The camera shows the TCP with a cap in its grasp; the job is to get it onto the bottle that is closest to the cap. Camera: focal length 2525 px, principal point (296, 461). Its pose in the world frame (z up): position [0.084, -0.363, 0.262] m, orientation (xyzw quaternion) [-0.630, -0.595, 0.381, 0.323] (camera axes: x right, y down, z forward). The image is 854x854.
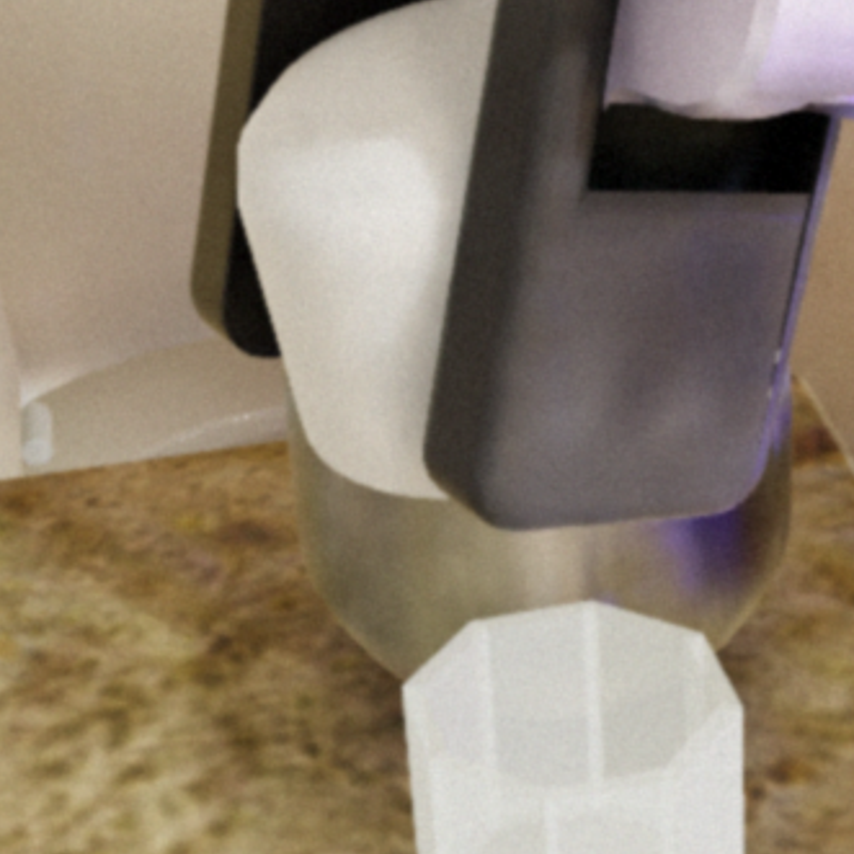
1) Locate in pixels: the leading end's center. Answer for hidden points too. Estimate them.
(509, 372)
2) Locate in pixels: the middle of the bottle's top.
(568, 695)
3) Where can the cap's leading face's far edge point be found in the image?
(502, 265)
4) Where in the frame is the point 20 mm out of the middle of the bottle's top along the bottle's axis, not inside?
(555, 443)
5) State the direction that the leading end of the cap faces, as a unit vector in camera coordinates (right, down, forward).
[0.25, 0.81, 0.54]
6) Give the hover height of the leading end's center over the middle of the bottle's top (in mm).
21.5
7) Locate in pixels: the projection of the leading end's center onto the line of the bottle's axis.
(554, 423)
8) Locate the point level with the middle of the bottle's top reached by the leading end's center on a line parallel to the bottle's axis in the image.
(525, 638)
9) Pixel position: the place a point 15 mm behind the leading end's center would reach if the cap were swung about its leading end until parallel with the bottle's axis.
(496, 166)
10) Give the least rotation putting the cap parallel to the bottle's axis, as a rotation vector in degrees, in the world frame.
[-9, -3, 0]
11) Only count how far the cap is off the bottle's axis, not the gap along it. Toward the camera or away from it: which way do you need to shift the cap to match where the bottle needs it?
Toward
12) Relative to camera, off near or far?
Far
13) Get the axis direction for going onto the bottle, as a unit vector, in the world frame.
[0.00, 0.00, -1.00]
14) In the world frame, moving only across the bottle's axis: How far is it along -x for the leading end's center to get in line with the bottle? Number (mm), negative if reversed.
-7.2
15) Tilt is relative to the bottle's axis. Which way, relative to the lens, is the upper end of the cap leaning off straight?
Toward the lens
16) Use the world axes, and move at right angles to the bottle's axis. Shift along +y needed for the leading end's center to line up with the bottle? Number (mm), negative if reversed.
2.4
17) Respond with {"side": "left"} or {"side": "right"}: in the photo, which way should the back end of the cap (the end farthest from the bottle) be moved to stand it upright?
{"side": "right"}
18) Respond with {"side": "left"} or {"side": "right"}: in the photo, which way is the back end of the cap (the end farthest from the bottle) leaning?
{"side": "left"}
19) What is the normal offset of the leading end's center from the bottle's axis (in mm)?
7.6
